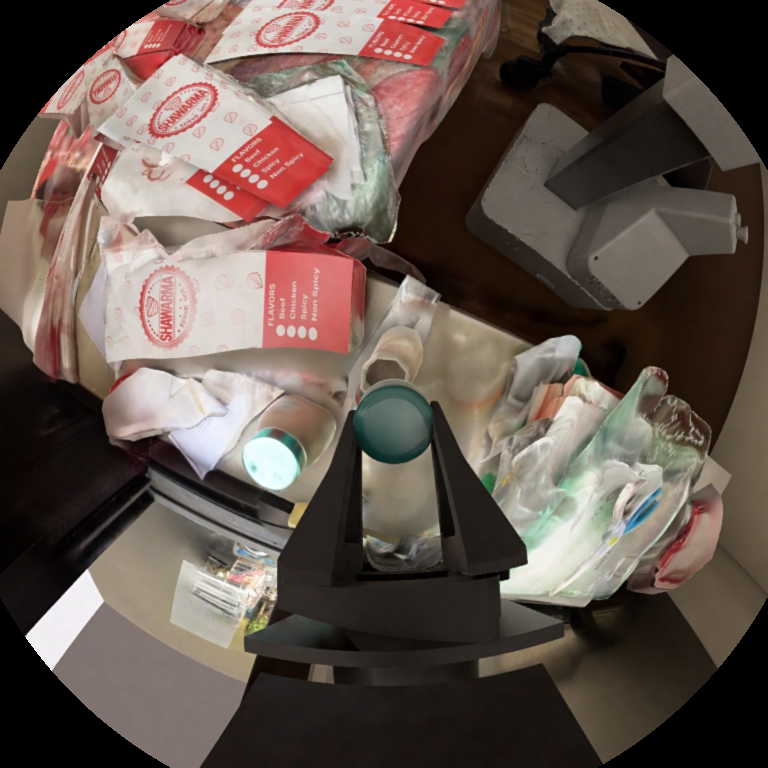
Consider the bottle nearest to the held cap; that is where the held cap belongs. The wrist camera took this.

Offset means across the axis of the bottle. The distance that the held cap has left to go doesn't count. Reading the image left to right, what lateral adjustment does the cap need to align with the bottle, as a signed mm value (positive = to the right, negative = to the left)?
-6.0 mm
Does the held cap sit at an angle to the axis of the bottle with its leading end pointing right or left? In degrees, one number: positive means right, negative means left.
-1
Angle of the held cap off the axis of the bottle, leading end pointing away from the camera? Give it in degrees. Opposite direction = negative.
6
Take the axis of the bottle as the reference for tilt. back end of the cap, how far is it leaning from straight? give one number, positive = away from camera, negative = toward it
-6°
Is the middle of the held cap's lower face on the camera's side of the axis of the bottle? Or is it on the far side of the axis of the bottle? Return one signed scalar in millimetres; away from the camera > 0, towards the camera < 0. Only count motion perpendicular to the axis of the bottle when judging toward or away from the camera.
9.0
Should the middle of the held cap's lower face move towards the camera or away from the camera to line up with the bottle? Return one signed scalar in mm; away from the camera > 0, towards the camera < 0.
-9.0
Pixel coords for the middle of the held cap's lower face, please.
[393, 414]
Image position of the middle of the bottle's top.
[384, 381]
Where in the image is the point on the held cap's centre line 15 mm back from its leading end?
[394, 422]
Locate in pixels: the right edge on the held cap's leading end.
[429, 416]
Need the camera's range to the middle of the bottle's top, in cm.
17.5 cm
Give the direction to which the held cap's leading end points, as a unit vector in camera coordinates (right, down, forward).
[0.02, -0.16, 0.99]
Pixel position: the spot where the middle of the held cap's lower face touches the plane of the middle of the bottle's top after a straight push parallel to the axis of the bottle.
[394, 396]
